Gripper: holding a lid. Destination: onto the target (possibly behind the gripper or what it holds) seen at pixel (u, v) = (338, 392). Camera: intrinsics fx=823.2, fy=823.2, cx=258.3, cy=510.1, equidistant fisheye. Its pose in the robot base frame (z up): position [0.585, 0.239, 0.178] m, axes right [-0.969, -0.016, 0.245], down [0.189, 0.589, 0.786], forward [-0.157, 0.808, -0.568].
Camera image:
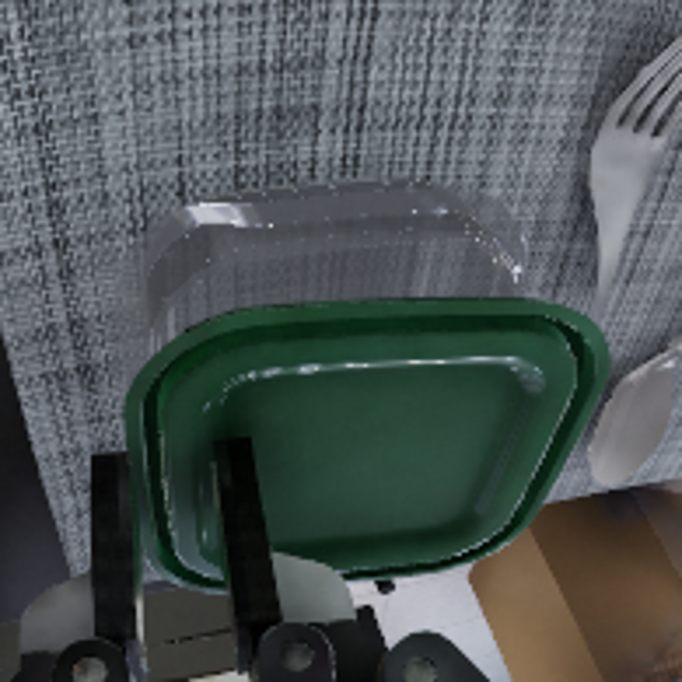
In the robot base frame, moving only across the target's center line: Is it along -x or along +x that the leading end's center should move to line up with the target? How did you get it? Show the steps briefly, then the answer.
Move right ≈ 1.3 mm, along [-0.93, -0.36, 0.00]
Move farther from the camera ≈ 6.9 mm, along [-0.36, 0.93, 0.00]
x: 1.3 × -0.93 + 6.9 × -0.36 = -3.7 mm
So: -x

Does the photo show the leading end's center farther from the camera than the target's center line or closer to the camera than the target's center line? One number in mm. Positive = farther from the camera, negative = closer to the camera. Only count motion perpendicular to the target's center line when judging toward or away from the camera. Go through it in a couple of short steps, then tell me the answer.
Leading end at x=359, y=455, target at x=338, y=392
Gap along the axis ≈ 23.3 mm
Pushed straight on, it lands at x=324, y=375
Its miss has a component of 20.6 px closer to the camera
Scale that way ≈ 2.99 px/mm
Offset = 20.6 / 2.99 = 6.9 mm
So: -6.9

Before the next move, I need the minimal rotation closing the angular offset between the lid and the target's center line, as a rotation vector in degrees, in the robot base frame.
[2, -6, 0]

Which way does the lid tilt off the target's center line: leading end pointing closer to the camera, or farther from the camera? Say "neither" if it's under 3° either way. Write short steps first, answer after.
If it were straight, the lid would be seen about 54° from end-on
It's seen about 55° from end-on
Its rear end leans 55 - 54 = 1° farther from the camera, so its leading end points closer to the camera
So: neither

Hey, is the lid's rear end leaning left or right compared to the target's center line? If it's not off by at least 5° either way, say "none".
left

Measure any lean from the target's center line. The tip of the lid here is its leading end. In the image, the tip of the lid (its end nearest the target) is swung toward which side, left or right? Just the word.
right

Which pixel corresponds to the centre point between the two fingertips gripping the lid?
x=173, y=475

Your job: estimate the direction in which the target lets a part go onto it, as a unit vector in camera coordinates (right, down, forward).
[-0.25, -0.79, 0.57]

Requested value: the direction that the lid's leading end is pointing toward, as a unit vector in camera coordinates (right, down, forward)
[-0.13, -0.83, 0.55]

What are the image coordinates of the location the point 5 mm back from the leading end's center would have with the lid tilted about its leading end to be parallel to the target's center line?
x=367, y=474

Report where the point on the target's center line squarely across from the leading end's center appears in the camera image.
x=372, y=471
